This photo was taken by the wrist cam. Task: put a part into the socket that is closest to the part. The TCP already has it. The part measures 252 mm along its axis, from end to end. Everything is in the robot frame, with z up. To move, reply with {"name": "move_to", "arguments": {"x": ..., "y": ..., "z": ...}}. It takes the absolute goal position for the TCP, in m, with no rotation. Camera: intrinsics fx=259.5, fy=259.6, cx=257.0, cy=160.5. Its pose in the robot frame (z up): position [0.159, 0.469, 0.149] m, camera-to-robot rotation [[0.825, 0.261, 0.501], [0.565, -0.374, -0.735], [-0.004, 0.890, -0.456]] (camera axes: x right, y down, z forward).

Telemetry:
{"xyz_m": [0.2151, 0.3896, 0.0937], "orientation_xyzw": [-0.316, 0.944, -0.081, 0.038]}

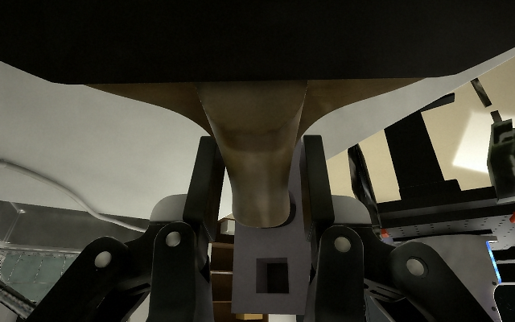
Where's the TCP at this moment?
[0.2151, 0.3896, 0.0937]

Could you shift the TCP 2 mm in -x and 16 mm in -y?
{"name": "move_to", "arguments": {"x": 0.2131, "y": 0.3736, "z": 0.0937}}

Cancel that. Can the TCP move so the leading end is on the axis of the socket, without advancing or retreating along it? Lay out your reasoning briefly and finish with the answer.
Now at [0.2151, 0.3896, 0.0937]
Move by [-0.0002, -0.0002, -0.0081]
x: 0.2151 - 0.0002 = 0.2149
y: 0.3896 - 0.0002 = 0.3894
z: 0.0937 - 0.0081 = 0.0856
Final answer: {"name": "move_to", "arguments": {"x": 0.2149, "y": 0.3894, "z": 0.0856}}
